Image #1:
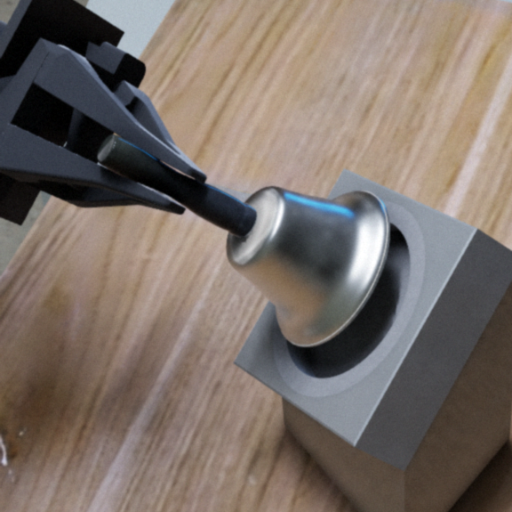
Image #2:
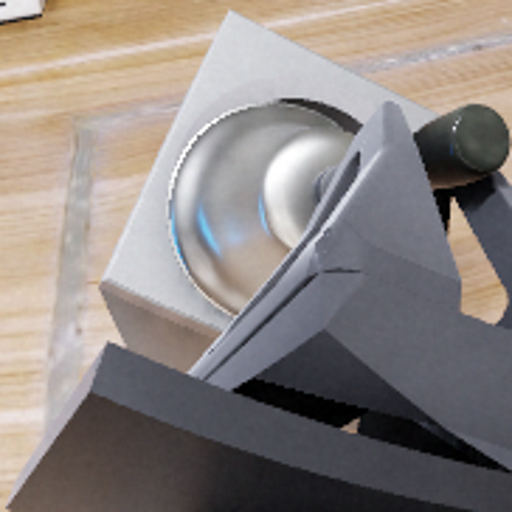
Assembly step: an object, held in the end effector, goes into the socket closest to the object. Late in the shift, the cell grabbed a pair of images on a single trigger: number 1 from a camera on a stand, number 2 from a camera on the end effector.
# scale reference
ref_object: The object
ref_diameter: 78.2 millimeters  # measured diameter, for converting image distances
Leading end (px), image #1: (334, 269)
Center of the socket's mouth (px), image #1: (346, 297)
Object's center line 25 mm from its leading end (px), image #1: (292, 246)
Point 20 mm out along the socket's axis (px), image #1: (315, 279)
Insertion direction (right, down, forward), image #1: [0.66, 0.41, 0.63]
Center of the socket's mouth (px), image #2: (305, 202)
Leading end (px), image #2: (280, 214)
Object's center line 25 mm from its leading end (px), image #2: (304, 205)
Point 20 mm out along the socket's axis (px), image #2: (325, 190)
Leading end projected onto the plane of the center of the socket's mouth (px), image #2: (274, 217)
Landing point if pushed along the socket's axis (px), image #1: (344, 275)

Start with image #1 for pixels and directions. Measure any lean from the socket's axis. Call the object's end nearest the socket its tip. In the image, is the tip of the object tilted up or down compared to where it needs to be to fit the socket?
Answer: up

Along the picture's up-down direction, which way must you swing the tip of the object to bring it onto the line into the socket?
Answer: Downward

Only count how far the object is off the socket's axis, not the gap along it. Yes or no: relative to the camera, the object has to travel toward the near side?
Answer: Yes

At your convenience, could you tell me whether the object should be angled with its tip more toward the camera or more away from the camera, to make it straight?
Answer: Away

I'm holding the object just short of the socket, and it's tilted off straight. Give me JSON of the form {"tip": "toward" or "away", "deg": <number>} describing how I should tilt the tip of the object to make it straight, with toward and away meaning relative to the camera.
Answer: {"tip": "away", "deg": 4}
